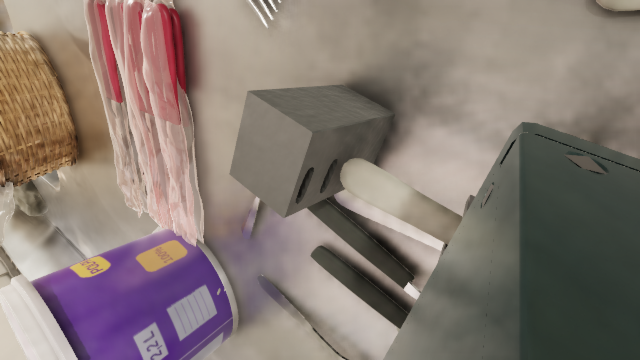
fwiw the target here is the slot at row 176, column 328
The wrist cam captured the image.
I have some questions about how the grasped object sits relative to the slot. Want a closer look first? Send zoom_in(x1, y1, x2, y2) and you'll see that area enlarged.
zoom_in(290, 80, 470, 260)
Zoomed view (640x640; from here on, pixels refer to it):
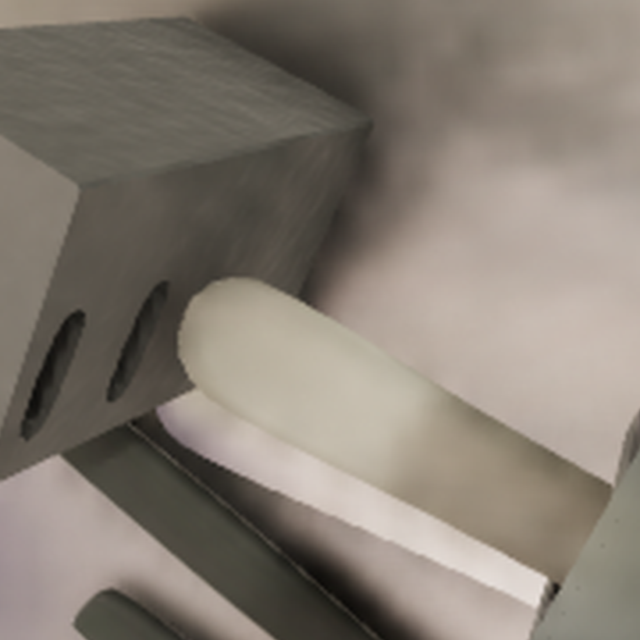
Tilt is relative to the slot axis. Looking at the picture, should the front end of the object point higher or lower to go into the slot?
higher
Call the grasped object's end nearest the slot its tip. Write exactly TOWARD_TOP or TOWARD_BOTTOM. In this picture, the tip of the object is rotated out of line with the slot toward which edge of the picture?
TOWARD_BOTTOM
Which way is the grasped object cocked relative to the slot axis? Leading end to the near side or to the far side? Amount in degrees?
1° to the near side
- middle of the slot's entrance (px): (137, 343)
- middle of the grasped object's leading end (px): (185, 314)
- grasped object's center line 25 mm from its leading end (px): (339, 400)
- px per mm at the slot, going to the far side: 2.9
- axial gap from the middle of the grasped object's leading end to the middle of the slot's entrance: 3.0 mm
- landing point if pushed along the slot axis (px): (169, 303)
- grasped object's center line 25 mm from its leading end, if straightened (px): (330, 411)
